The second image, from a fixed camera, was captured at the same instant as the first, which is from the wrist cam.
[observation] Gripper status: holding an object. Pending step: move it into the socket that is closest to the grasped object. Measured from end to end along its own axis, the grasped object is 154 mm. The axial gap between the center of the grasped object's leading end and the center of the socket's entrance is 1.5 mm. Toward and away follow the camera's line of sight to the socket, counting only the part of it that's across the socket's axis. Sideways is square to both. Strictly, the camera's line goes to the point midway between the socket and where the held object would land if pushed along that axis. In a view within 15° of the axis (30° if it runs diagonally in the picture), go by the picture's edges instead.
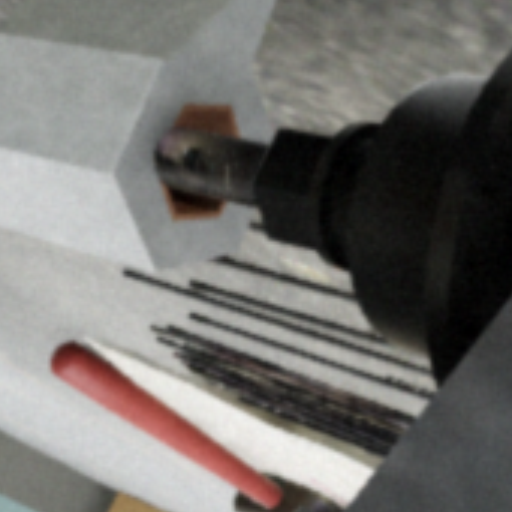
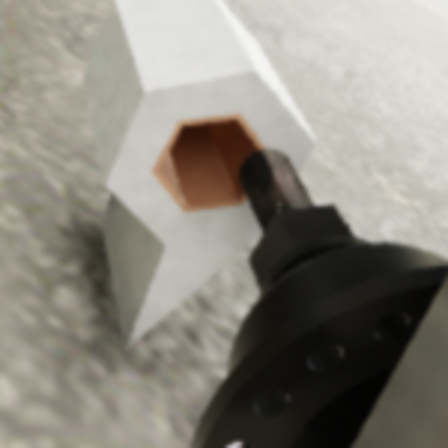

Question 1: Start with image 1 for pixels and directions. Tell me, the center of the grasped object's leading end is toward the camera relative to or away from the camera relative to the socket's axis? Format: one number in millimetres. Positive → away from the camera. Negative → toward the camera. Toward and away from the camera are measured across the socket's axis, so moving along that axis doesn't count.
-7.1
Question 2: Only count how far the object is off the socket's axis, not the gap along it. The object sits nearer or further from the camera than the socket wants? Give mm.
Nearer, 7.1 mm.
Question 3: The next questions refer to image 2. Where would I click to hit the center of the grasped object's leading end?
[263, 169]
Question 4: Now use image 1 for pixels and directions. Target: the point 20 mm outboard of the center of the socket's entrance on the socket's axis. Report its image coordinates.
[324, 189]
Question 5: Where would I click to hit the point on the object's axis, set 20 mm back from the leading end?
[295, 183]
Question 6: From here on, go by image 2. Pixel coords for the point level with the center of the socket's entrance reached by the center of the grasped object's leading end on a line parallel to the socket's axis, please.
[261, 163]
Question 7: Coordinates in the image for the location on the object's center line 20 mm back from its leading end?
[305, 251]
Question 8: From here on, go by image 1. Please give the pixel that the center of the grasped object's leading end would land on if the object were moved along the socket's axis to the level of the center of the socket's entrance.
[163, 154]
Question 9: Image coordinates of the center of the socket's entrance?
[202, 162]
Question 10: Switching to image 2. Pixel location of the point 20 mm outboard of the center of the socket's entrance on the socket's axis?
[244, 245]
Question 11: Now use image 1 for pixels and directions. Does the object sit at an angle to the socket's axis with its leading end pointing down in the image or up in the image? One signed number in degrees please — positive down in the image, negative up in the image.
0
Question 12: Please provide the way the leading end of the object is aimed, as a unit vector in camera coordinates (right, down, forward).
[-0.77, -0.18, 0.61]
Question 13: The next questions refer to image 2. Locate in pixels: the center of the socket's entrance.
[211, 163]
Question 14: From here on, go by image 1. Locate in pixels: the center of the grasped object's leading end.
[171, 156]
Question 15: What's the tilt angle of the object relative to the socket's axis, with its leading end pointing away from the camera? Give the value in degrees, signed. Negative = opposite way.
+1
